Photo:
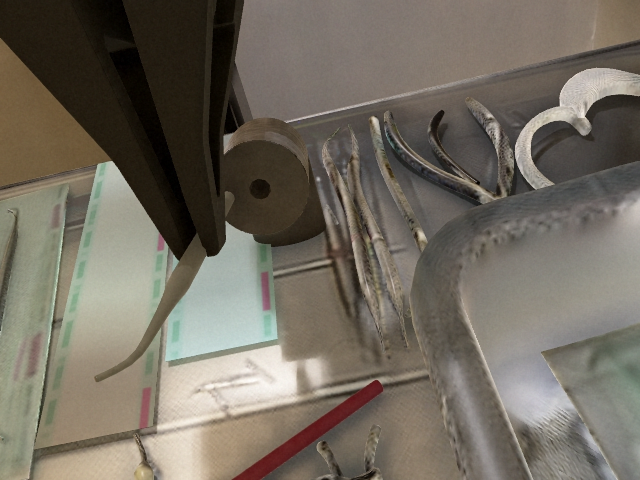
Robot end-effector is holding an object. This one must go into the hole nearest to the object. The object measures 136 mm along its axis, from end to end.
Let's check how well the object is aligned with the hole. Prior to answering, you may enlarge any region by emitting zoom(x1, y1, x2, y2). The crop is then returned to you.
zoom(130, 110, 280, 260)
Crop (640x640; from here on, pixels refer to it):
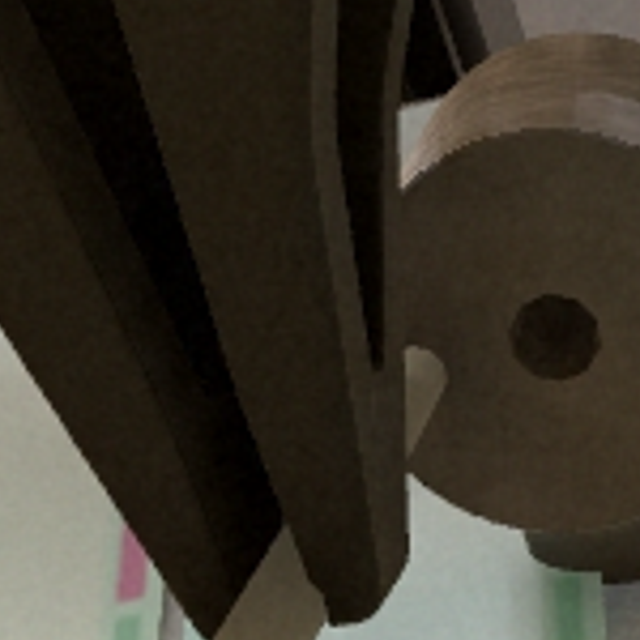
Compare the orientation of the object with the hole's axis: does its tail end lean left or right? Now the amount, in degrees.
Left, 2°
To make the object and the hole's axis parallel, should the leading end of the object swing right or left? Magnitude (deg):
Left, 2°
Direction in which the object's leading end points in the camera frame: [-0.02, -0.28, 0.96]
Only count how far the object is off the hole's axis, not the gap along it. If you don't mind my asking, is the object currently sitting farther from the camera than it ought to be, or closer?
farther
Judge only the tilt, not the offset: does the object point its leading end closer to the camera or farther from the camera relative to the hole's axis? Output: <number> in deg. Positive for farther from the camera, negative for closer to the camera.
4
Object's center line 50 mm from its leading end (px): (326, 531)
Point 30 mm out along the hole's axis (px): (530, 443)
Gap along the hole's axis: 1.9 mm
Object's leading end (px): (416, 375)
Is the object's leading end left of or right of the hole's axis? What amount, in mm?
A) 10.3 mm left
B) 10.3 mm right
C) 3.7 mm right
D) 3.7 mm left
A
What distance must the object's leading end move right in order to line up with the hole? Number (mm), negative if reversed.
10.3
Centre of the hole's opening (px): (554, 337)
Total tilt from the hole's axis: 4°
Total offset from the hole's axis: 12.1 mm
